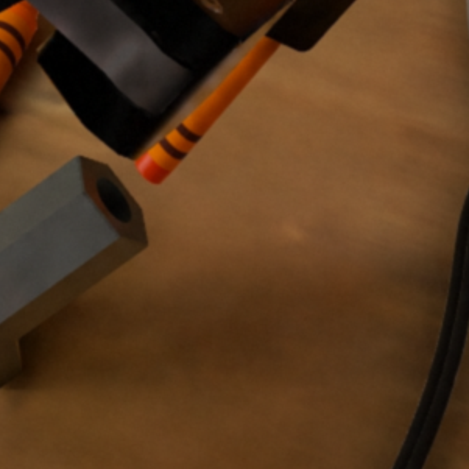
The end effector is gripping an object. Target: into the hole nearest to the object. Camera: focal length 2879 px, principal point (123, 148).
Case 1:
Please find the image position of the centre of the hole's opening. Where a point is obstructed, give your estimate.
(113, 200)
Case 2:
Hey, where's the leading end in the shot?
(146, 172)
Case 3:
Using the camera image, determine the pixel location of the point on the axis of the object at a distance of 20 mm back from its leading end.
(211, 97)
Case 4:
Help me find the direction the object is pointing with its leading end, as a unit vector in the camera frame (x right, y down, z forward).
[-0.60, 0.71, 0.37]
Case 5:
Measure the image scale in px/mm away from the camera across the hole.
1.8
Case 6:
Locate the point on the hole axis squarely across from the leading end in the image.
(148, 174)
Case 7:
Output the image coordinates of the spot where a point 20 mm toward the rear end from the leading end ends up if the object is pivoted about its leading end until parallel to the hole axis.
(227, 113)
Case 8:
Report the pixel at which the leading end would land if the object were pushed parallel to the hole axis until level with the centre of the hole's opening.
(112, 197)
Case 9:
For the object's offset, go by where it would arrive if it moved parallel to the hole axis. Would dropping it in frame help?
Yes
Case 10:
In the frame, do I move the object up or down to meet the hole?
down
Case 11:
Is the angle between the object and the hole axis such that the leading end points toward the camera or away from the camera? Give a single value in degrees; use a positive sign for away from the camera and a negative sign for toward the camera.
3
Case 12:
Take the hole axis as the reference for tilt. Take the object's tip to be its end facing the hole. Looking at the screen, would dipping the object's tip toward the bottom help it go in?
No
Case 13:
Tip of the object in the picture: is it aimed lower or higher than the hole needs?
lower
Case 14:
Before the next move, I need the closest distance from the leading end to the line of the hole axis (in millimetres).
0.6 mm
